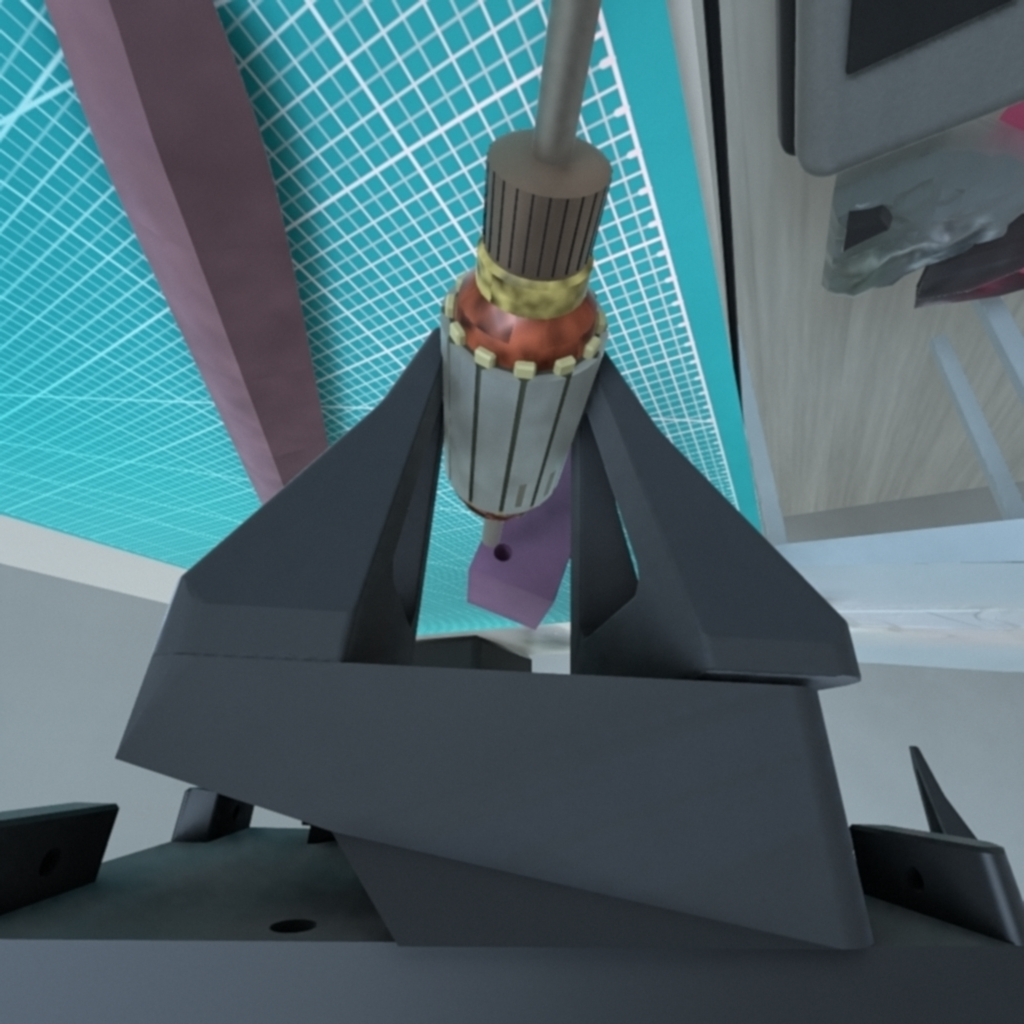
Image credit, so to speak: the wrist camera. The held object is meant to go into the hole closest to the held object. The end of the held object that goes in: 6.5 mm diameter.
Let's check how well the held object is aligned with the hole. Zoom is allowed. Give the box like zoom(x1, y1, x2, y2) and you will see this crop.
zoom(440, 490, 540, 590)
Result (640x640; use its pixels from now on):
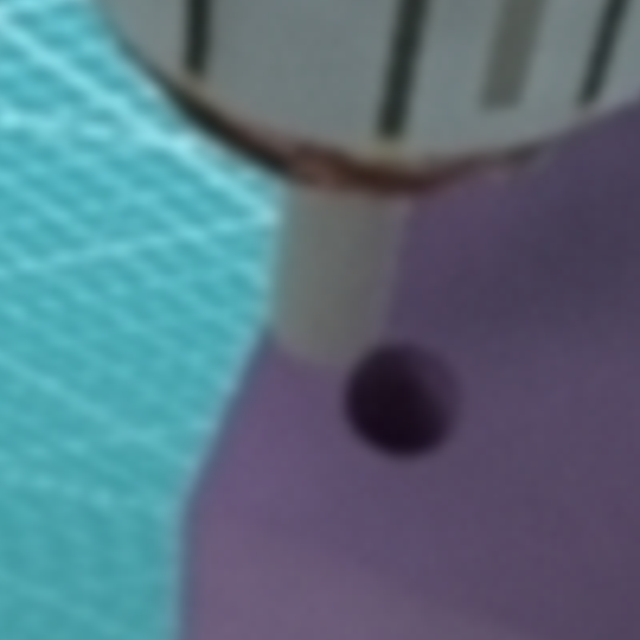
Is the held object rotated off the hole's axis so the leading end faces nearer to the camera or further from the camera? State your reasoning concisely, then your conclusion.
Leading end at (324, 318)
20 mm back along its center line: (351, 149)
If it were straight, that would be at (346, 171)
The difference has a component of 22.7 px further from the camera
At about 18.07 px/mm, that's 22.7 / 18.07 = 1.3 mm
Its rear end leans asin(1.3 / 20) = 4° that way, so its leading end points nearer to the camera
Answer: nearer
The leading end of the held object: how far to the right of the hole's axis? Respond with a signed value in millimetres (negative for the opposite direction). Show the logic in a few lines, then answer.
Leading end at (324, 318), hole at (402, 400)
Gap along the axis ≈ 11.9 mm
Pushed straight in, it lands at (313, 392)
Its miss has a component of 89.3 px to the left
Scale that way ≈ 16.85 px/mm
Offset = 89.3 / 16.85 = 5.3 mm
Answer: -5.3
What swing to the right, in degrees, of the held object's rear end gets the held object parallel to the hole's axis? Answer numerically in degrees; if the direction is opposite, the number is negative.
0
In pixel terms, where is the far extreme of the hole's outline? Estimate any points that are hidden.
(413, 344)
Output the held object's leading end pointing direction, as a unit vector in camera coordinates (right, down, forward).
[-0.10, 0.47, 0.87]
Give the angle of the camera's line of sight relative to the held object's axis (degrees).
25
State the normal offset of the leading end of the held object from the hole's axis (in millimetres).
5.3
